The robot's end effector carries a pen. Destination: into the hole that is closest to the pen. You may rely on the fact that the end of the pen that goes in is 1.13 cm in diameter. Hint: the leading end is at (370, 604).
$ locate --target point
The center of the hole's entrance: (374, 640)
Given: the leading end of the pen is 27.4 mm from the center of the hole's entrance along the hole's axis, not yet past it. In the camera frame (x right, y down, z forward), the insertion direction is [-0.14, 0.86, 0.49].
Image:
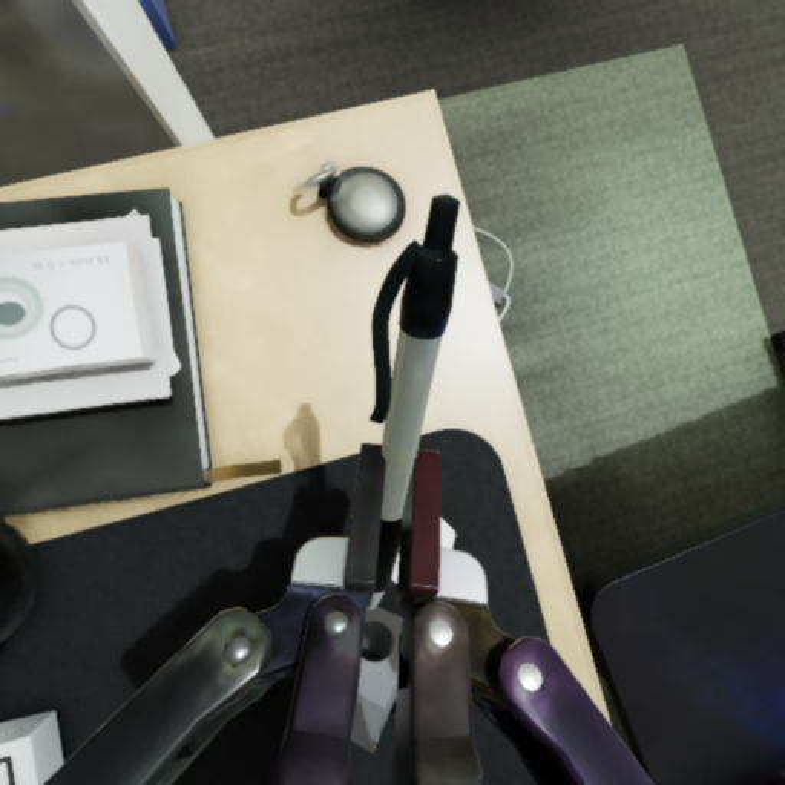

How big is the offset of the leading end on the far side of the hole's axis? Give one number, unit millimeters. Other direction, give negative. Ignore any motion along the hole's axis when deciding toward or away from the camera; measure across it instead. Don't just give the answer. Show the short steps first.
Leading end at (370, 604), hole at (374, 640)
Gap along the axis ≈ 27.4 mm
Pushed straight in, it lands at (363, 646)
Its miss has a component of 8.2 px to the near side
Scale that way ≈ 2.42 px/mm
Offset = 8.2 / 2.42 = 3.4 mm
Answer: -3.4

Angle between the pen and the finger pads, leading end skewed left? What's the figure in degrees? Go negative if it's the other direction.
0

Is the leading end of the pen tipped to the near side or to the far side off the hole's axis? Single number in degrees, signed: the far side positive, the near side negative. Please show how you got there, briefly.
If it were straight, the pen would be seen about 34° from end-on
It's seen about 29° from end-on
Its rear end leans 34 - 29 = 5° to the near side, so its leading end points to the far side
Answer: +5

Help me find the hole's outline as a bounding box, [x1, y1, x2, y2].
[354, 621, 394, 661]

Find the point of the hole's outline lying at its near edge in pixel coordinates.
(370, 661)

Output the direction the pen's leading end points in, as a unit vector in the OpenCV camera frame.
[-0.13, 0.81, 0.57]

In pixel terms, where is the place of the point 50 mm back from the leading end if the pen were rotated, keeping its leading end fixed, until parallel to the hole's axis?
(389, 508)
